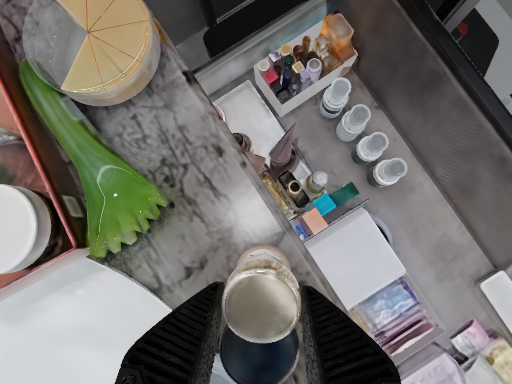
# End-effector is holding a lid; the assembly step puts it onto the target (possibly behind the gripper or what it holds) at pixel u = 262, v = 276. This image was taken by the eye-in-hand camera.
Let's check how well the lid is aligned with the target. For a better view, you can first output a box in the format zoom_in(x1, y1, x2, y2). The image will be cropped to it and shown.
zoom_in(190, 230, 310, 350)
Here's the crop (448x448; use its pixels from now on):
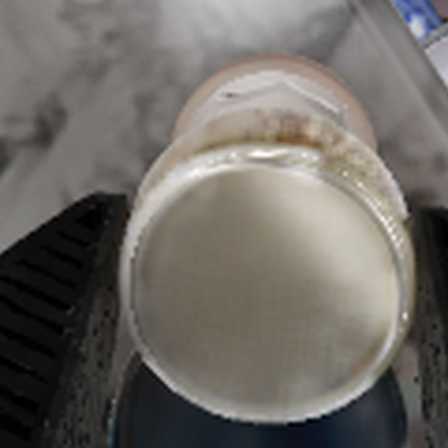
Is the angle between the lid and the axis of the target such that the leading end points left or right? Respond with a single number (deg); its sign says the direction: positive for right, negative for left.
0.5
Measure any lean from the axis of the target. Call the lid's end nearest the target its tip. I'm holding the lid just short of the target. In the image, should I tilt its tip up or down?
Down
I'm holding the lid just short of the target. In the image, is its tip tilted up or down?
Up
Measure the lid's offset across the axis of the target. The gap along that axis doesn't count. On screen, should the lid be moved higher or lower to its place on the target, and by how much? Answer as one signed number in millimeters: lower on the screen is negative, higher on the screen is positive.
+1.6 mm
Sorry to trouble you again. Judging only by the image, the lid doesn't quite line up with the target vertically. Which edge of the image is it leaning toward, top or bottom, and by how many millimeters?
Bottom, 1.6 mm
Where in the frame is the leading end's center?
(269, 237)
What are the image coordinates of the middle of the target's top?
(272, 173)
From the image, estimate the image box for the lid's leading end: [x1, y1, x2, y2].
[131, 104, 409, 365]
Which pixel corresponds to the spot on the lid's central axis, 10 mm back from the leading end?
(267, 276)
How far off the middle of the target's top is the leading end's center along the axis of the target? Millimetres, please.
Hard to tell from nearly end-on: roughly 33 to 56 mm. A side view would settle it.
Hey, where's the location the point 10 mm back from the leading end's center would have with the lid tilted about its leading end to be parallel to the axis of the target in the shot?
(268, 253)
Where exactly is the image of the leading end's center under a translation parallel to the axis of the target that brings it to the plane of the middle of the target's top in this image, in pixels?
(274, 183)
